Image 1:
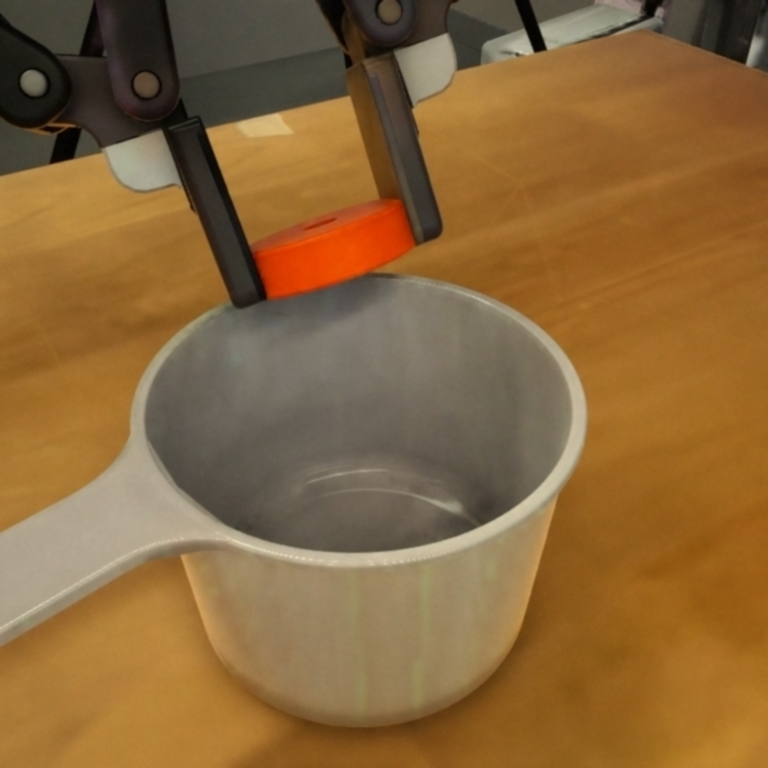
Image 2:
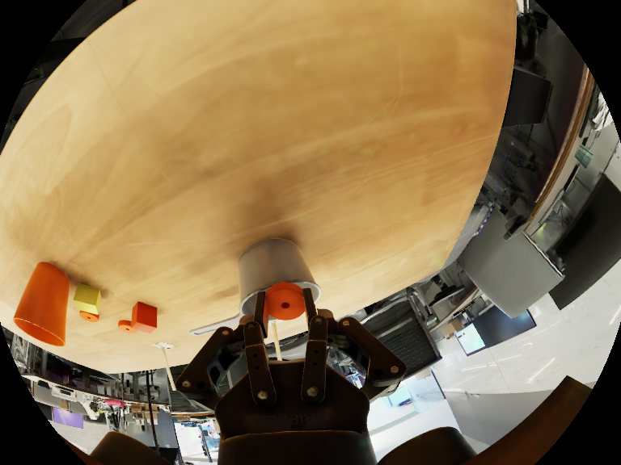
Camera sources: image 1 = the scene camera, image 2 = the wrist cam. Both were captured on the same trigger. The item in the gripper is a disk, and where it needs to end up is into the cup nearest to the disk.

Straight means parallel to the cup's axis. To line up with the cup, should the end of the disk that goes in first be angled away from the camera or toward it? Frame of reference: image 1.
away
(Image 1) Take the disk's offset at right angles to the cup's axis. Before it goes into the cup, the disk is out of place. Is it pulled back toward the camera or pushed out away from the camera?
Pushed out
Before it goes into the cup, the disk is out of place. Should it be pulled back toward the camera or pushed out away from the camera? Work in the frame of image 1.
Pulled back
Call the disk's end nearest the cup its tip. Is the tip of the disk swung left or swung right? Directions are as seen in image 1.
It's swung right.
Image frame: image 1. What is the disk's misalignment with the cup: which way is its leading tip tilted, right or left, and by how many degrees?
Right, 17 degrees
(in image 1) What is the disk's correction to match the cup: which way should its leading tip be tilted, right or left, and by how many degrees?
Left, 17 degrees
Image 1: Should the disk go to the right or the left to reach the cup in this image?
The right
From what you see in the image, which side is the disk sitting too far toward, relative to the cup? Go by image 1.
The left
